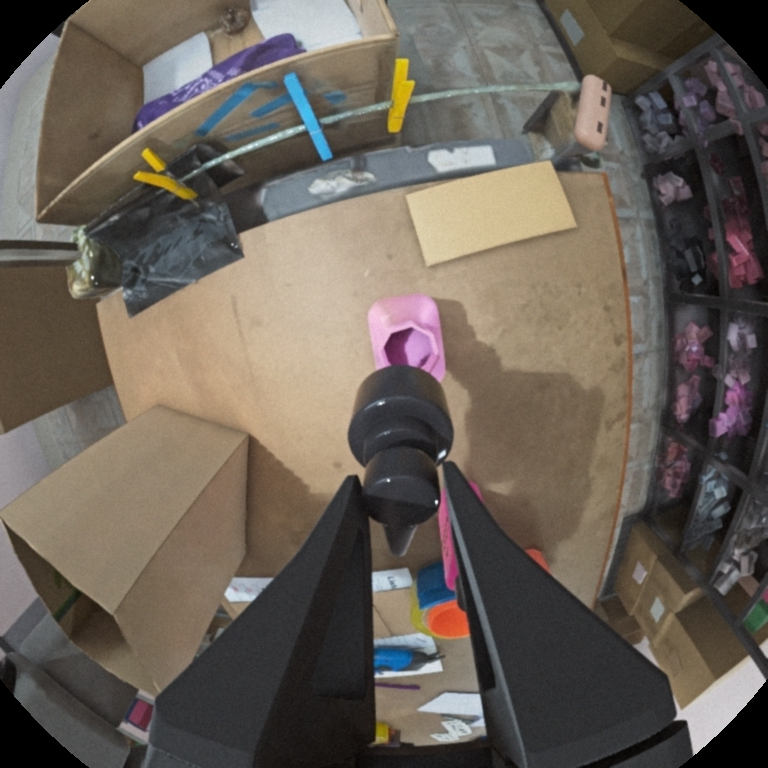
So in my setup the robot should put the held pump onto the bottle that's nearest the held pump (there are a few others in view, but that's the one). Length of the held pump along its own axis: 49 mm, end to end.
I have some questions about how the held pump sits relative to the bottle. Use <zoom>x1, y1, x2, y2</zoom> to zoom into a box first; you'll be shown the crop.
<zoom>250, 290, 530, 570</zoom>
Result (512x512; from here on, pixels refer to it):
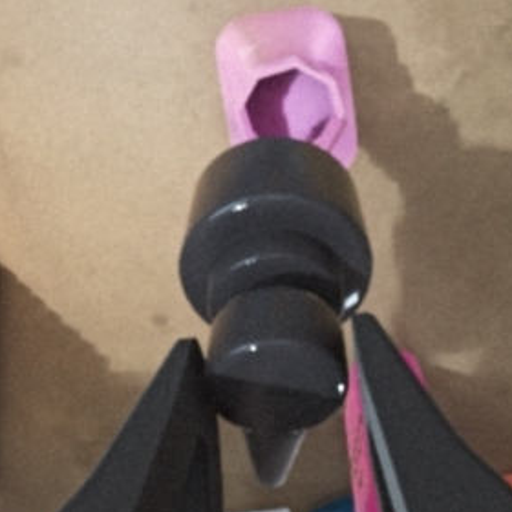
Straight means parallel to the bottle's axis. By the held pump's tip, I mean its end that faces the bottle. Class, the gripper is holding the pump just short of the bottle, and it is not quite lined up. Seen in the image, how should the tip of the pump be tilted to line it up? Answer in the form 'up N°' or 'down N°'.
down 13°
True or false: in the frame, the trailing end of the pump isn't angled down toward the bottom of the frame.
False
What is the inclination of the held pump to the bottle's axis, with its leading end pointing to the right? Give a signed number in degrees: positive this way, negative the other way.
0
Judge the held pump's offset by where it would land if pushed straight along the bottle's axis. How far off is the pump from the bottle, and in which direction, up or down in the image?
13.3 mm down
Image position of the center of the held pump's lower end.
[275, 213]
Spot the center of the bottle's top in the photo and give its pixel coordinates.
[290, 118]
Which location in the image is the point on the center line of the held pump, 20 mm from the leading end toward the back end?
[276, 272]
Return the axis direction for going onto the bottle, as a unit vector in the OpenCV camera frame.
[0.04, -0.27, 0.96]
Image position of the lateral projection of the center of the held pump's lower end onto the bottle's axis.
[296, 151]
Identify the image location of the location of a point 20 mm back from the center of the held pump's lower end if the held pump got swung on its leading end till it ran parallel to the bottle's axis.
[275, 251]
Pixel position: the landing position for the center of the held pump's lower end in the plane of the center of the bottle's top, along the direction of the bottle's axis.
[275, 167]
